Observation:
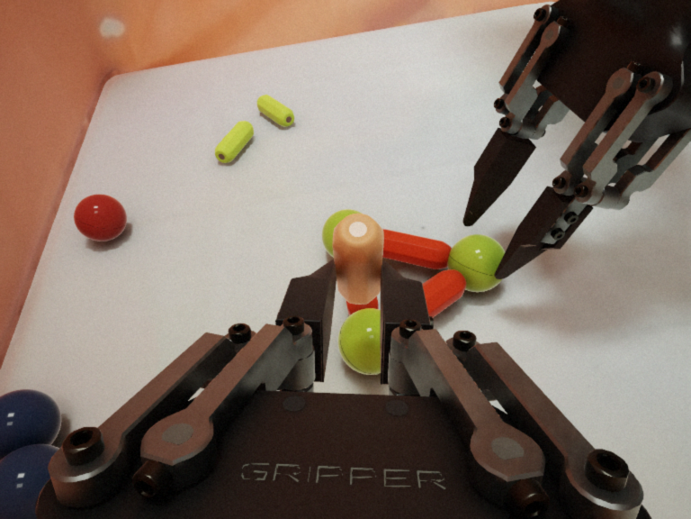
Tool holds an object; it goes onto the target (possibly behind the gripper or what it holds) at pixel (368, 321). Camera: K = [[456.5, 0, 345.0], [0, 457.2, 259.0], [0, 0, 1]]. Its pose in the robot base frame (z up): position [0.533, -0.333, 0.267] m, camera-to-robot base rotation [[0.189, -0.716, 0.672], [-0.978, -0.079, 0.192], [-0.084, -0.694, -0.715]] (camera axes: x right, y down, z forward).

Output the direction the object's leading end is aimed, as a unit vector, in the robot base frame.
[0.27, 0.09, -0.96]
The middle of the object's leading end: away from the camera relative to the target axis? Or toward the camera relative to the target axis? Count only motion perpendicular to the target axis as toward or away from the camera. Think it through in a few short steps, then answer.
Leading end at (360, 312), target at (368, 321)
Gap along the axis ≈ 10.7 mm
Pushed straight on, it lands at (361, 325)
Its miss has a component of 3.2 px toward the camera
Scale that way ≈ 1.63 px/mm
Offset = 3.2 / 1.63 = 2.0 mm
=> toward
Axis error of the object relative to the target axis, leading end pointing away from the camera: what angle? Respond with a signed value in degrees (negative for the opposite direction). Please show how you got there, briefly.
Leading end at (360, 312)
50 mm back along its center line: (358, 265)
If it were straight, that would be at (352, 237)
The difference has a component of 25.4 px toward the camera
At about 1.78 px/mm, that's 25.4 / 1.78 = 14.3 mm
Its top leans asin(14.3 / 50) = 17° that way, so its leading end points away from the camera
=> 17
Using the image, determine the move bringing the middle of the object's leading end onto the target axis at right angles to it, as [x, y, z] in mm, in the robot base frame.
[2.8, -3.4, 0.0]
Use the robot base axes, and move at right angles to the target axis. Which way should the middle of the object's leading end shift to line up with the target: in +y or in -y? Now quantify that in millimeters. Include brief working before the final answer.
Move right ≈ 3.9 mm, along [0.23, -0.97, 0.00]
Move away from the camera ≈ 2.0 mm, along [0.97, 0.23, 0.00]
y: 3.9 × -0.97 + 2.0 × 0.23 = -3.3 mm
=> -y, 3.3 mm
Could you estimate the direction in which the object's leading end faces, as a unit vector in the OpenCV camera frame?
[0.04, 0.46, 0.89]
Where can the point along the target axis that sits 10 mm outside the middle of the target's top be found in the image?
(367, 309)
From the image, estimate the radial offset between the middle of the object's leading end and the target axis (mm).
4.4 mm
